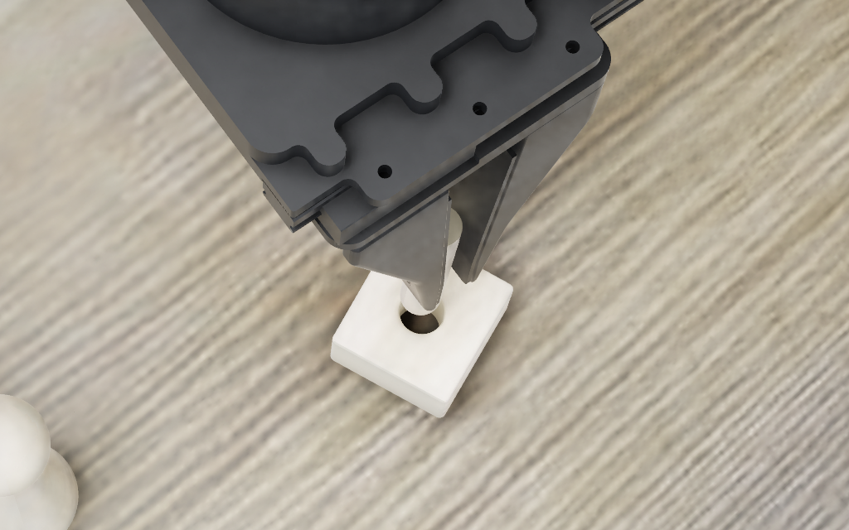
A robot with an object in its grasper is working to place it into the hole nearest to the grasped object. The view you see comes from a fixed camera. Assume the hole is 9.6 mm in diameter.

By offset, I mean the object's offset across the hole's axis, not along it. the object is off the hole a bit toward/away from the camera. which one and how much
away, 2.5 mm
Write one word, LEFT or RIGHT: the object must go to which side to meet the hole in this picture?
RIGHT
